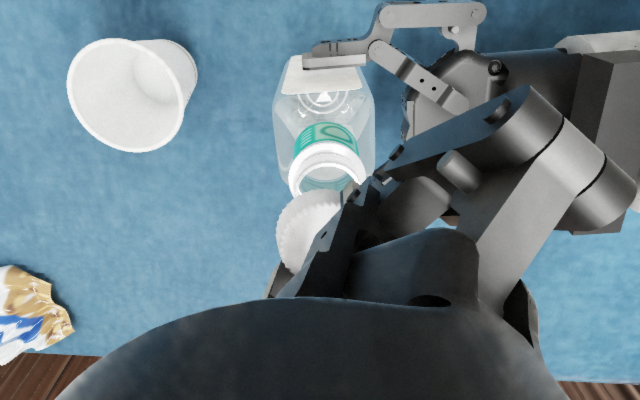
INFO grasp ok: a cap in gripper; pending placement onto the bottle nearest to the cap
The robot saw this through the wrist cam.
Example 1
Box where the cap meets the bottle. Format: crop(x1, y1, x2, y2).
crop(260, 130, 420, 290)
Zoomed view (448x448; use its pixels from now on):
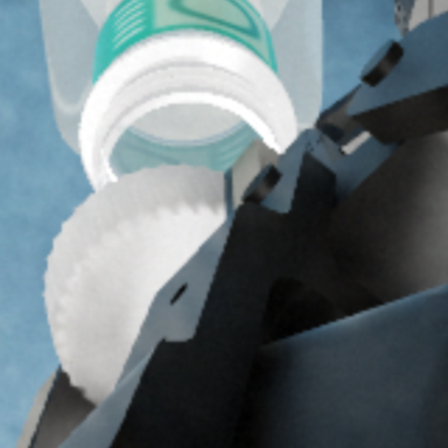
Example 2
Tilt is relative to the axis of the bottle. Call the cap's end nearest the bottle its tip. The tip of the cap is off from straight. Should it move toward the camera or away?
toward
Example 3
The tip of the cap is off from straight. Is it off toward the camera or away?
away
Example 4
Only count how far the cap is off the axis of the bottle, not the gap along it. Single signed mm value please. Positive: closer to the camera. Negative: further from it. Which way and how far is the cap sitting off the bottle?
-4.8
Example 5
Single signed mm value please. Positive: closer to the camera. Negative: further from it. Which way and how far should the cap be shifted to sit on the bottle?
4.8
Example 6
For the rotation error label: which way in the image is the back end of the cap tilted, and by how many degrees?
Right, 11°
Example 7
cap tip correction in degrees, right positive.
11
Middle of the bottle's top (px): [190, 178]
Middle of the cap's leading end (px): [167, 276]
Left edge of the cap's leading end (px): [42, 291]
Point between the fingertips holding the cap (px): [202, 319]
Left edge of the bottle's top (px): [96, 181]
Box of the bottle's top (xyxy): [96, 91, 283, 259]
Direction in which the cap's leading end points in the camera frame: [-0.19, -0.41, 0.89]
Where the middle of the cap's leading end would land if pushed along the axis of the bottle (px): [167, 205]
